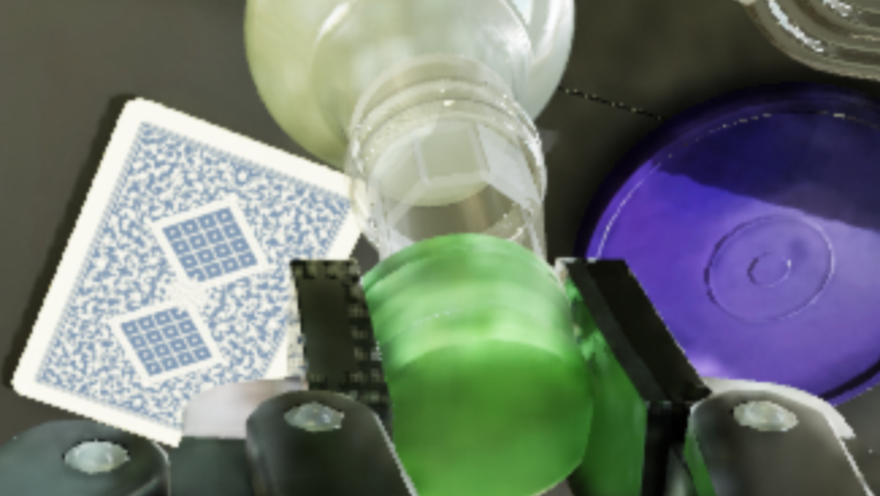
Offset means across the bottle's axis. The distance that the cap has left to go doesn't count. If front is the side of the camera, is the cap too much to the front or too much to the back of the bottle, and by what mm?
Too much to the back, 3.7 mm.
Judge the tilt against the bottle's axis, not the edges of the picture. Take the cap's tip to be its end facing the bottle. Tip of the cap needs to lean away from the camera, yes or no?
Yes
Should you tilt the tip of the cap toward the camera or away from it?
away
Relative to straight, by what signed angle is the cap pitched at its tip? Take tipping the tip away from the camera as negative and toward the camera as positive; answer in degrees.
+8°
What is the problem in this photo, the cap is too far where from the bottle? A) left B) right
A
